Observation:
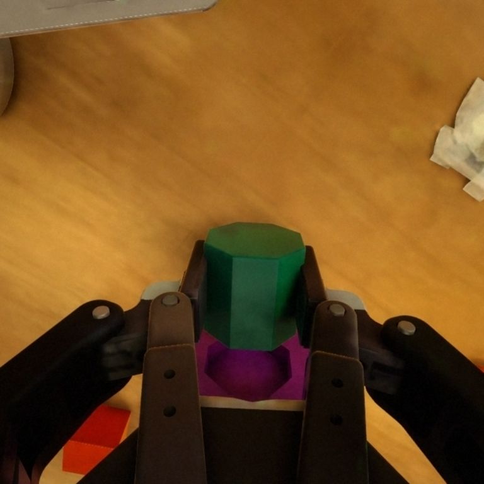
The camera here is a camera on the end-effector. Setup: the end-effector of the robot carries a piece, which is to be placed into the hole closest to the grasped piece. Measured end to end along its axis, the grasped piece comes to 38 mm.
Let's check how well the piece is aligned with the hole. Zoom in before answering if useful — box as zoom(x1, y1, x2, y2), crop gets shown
zoom(100, 150, 390, 440)
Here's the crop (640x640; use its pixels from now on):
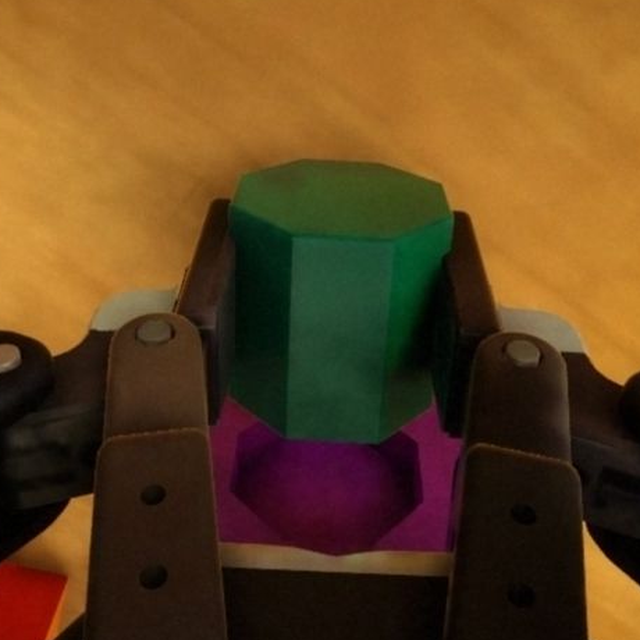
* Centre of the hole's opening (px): (328, 465)
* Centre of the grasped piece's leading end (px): (332, 379)
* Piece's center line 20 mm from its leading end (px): (337, 285)
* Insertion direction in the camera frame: [-0.04, 0.90, 0.44]
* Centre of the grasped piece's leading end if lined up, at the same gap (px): (334, 381)
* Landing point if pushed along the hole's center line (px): (326, 463)

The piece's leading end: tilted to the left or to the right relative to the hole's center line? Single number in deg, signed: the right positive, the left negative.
1

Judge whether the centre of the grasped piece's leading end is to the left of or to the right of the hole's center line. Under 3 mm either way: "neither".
neither

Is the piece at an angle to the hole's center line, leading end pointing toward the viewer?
Yes
